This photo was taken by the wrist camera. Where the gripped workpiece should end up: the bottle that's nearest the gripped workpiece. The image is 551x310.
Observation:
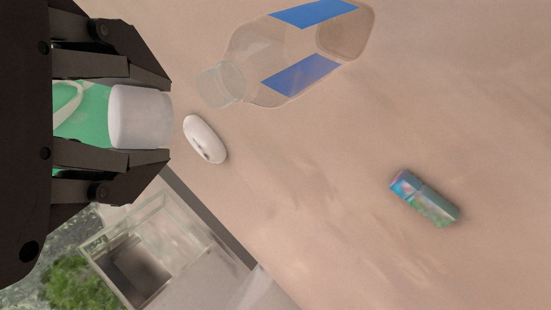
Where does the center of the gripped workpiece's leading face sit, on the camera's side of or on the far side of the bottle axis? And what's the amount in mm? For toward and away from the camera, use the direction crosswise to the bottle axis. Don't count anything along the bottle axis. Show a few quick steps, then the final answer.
Leading end at (164, 119), bottle at (212, 89)
Gap along the axis ≈ 40.9 mm
Pushed straight on, it lands at (218, 93)
Its miss has a component of 3.7 px towards the camera
Scale that way ≈ 0.92 px/mm
Offset = 3.7 / 0.92 = 4.0 mm
Answer: camera's side, 4.0 mm

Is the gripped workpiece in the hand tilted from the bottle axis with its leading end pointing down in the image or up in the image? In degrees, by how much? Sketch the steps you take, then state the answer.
Leading end at (164, 119)
20 mm back along its center line: (123, 117)
If it were straight, that would be at (130, 136)
The difference has a component of 20.4 px up in the image
At about 2.1 px/mm, that's 20.4 / 2.1 = 9.7 mm
Its rear end leans asin(9.7 / 20) = 29° that way, so its leading end points down in the image
Answer: down, 29°

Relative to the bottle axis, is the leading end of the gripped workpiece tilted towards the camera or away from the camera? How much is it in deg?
towards, 4°

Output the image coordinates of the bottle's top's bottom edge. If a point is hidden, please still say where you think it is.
(221, 108)

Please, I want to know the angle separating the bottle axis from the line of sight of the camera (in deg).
54°

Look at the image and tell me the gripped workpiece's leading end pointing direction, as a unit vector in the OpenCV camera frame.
[0.76, -0.01, 0.65]
